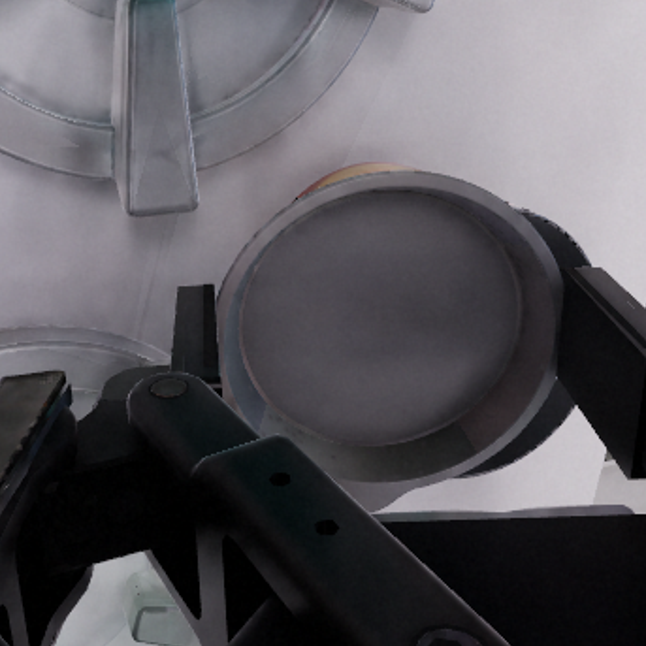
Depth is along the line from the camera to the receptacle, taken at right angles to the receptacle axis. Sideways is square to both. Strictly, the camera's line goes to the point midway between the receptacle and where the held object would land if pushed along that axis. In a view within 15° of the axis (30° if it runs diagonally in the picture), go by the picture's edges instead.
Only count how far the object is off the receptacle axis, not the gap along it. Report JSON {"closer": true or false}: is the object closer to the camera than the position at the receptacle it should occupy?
{"closer": true}
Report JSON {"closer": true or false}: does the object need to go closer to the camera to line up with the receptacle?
{"closer": false}
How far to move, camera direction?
31.3 mm away from the camera.
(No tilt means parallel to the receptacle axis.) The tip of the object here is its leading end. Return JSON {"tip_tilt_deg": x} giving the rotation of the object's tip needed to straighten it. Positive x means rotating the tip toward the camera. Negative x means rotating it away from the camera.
{"tip_tilt_deg": 8}
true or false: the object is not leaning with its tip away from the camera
false
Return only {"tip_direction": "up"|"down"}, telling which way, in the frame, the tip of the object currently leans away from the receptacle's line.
{"tip_direction": "up"}
